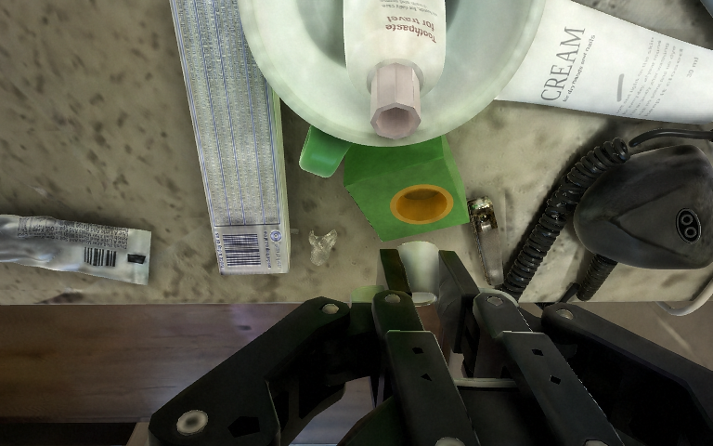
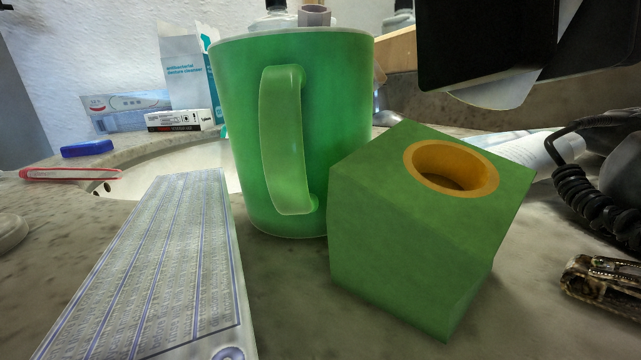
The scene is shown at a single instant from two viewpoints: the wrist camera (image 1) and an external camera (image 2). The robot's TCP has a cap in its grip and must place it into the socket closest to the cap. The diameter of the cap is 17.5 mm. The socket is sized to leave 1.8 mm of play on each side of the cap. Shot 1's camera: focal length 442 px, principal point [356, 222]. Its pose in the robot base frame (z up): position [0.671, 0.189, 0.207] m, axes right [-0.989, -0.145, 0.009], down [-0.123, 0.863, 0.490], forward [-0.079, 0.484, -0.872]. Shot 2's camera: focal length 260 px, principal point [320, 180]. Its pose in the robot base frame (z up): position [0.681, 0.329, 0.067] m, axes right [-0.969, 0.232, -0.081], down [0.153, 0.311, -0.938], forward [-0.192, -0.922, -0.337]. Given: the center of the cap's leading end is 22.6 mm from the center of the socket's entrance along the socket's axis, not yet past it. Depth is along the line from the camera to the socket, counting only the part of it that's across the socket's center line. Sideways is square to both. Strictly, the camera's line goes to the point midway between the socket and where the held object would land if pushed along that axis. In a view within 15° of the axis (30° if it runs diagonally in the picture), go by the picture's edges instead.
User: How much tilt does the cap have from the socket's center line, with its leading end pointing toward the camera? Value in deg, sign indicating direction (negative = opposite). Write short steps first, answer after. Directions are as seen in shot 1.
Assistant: Leading end at [416, 251]
10 mm back along its center line: [417, 275]
If it were straight, that would be at [417, 274]
The difference has a component of 1.1 px away from the camera
At about 1.39 px/mm, that's 1.1 / 1.39 = 0.8 mm
Its back end leans asin(0.8 / 10) = 5° that way, so its leading end points toward the camera
=> 5
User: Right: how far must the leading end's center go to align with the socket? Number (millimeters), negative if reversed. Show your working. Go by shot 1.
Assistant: Leading end at [416, 251], socket at [421, 205]
Gap along the axis ≈ 22.6 mm
Pushed straight in, it lands at [413, 206]
Its miss has a component of 8.2 px left
Scale that way ≈ 2.42 px/mm
Offset = 8.2 / 2.42 = 3.4 mm
=> 3.4
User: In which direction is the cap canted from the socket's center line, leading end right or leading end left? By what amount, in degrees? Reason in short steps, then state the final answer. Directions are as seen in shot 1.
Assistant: Leading end at [416, 251]
10 mm back along its center line: [417, 275]
If it were straight, that would be at [417, 274]
The difference has a component of 0.2 px right
At about 2.7 px/mm, that's 0.2 / 2.7 = 0.1 mm
Its back end leans asin(0.1 / 10) = 1° that way, so its leading end points left
=> left, 1°
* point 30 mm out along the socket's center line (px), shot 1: [426, 266]
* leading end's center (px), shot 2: [478, 90]
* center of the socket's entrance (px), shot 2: [449, 164]
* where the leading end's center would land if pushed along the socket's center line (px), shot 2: [442, 169]
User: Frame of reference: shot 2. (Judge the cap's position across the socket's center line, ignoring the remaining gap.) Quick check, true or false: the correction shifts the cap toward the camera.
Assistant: False
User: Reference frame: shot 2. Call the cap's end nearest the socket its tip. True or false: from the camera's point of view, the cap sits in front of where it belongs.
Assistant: True
